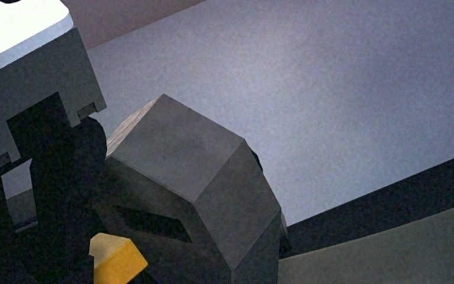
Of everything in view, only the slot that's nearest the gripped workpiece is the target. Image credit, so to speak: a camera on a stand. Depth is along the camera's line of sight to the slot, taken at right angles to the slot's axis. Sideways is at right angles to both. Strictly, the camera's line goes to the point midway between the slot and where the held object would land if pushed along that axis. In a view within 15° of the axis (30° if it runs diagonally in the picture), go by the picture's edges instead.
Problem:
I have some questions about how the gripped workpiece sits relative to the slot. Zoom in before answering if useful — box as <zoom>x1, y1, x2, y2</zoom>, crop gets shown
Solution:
<zoom>70, 84, 270, 284</zoom>
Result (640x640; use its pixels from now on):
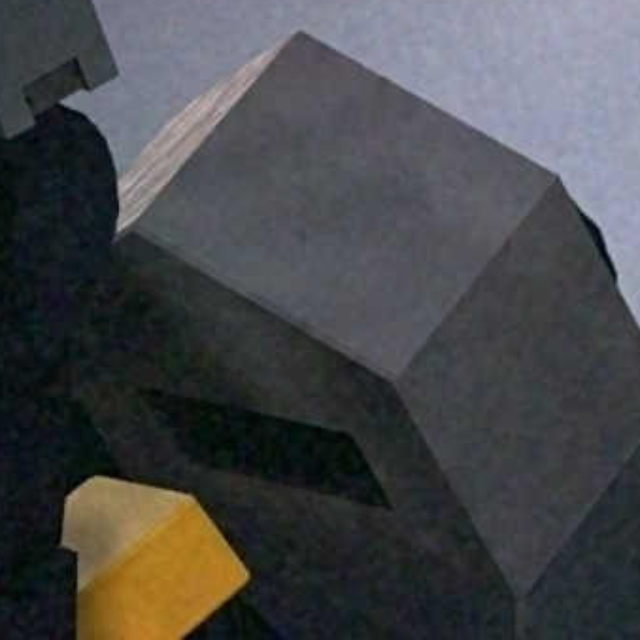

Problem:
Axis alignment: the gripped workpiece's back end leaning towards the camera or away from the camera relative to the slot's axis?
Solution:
away

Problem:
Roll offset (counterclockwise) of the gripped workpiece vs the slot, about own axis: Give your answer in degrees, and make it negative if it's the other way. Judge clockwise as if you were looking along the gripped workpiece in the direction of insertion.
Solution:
20

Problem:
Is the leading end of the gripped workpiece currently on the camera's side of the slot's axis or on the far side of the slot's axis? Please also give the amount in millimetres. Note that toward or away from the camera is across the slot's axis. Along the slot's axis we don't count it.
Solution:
camera's side, 1 mm

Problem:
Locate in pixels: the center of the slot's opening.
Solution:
(263, 447)

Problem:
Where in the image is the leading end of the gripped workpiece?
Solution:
(173, 523)

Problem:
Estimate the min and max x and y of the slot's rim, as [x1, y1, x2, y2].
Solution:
[135, 385, 395, 511]

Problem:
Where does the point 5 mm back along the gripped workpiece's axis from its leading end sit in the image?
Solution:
(134, 556)

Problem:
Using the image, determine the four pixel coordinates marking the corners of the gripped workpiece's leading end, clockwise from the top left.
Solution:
(93, 472), (196, 493), (256, 576), (151, 551)

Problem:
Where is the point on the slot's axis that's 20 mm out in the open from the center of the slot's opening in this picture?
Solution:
(143, 595)

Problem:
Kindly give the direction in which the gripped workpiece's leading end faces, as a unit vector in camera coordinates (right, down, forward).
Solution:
[0.73, -0.61, 0.31]

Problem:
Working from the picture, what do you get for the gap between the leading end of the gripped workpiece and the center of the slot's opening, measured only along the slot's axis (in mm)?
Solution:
13 mm

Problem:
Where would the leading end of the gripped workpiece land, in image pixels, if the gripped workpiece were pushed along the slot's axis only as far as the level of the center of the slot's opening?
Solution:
(250, 428)
